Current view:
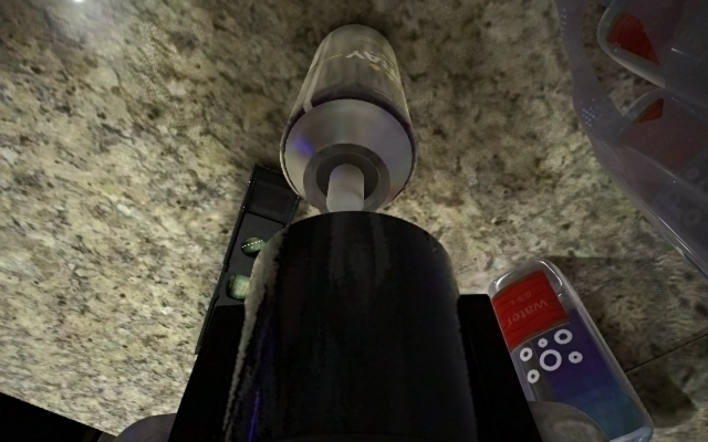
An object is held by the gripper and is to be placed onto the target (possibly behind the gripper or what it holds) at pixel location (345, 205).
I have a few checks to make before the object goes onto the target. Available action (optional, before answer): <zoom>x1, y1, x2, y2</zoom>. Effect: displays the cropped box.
<zoom>190, 112, 520, 442</zoom>
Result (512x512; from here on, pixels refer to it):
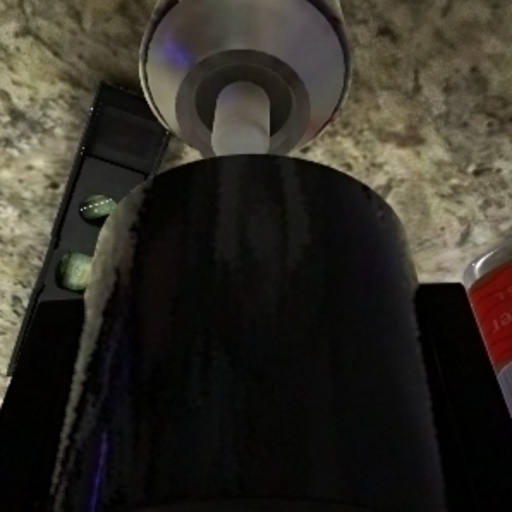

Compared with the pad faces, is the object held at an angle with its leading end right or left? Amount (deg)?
right, 1°

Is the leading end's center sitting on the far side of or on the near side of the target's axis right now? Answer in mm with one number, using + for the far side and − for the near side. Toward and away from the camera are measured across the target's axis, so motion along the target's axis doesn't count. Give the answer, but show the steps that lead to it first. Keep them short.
Leading end at (253, 272), target at (240, 145)
Gap along the axis ≈ 31.7 mm
Pushed straight on, it lands at (255, 165)
Its miss has a component of 19.4 px to the far side
Scale that way ≈ 4.04 px/mm
Offset = 19.4 / 4.04 = 4.8 mm
Final answer: 4.8

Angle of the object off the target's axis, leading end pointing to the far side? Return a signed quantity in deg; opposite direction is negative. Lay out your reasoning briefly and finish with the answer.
If it were straight, the object would be seen about 44° from end-on
It's seen about 50° from end-on
Its rear end leans 50 - 44 = 6° to the far side, so its leading end points to the near side
Final answer: -6

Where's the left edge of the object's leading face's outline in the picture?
(96, 269)

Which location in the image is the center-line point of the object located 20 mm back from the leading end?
(253, 380)

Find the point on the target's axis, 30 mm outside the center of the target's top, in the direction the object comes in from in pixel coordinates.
(235, 243)

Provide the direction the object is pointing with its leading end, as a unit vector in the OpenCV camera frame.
[0.00, -0.65, 0.76]

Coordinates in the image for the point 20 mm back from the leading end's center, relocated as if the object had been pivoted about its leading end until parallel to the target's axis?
(251, 371)

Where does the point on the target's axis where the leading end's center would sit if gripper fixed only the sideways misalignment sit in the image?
(235, 250)
